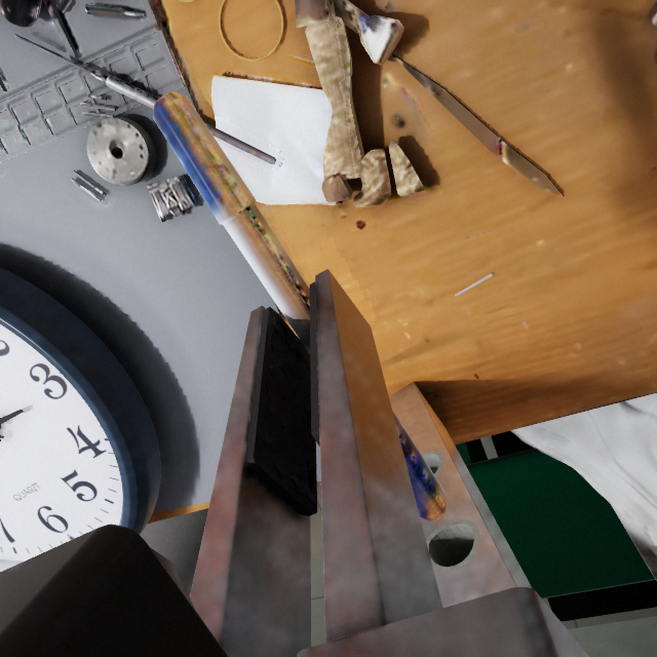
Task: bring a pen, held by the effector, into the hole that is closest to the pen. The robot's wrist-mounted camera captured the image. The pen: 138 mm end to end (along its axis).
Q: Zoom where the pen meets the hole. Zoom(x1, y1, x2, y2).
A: zoom(350, 410, 590, 650)
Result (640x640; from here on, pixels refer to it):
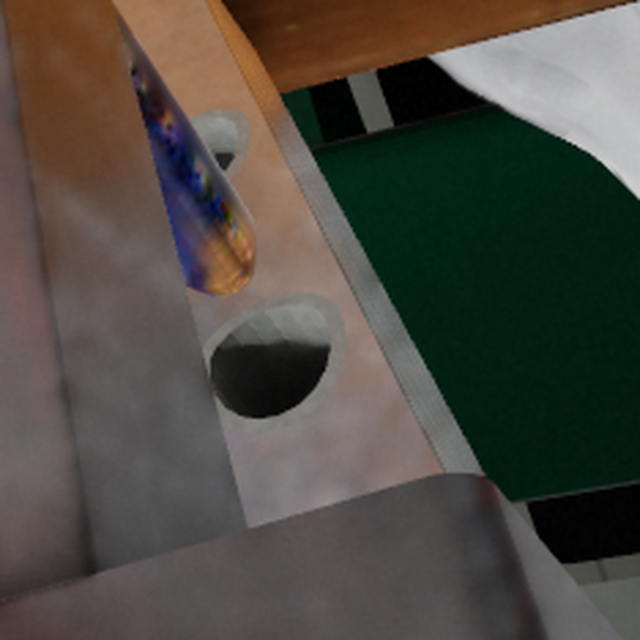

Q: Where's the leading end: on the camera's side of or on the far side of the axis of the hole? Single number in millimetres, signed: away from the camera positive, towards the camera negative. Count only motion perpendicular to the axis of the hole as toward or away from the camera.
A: -12

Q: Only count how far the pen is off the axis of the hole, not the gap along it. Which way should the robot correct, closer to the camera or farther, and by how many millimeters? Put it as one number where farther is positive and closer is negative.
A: +12 mm

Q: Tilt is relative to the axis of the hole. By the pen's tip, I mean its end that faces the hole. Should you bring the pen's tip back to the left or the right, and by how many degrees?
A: The right, 3°

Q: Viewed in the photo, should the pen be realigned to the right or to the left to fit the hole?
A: Left

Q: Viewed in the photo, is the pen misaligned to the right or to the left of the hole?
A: Right

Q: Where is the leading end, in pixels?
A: [225, 271]

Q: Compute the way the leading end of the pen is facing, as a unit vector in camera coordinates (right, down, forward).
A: [0.52, 0.81, 0.28]

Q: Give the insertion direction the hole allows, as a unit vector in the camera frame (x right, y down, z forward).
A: [0.57, 0.78, 0.27]

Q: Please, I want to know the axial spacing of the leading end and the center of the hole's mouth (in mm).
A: 24

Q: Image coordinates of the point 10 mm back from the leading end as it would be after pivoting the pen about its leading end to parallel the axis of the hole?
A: [182, 213]

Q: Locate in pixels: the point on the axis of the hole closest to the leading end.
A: [172, 231]

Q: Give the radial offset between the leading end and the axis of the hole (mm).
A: 12
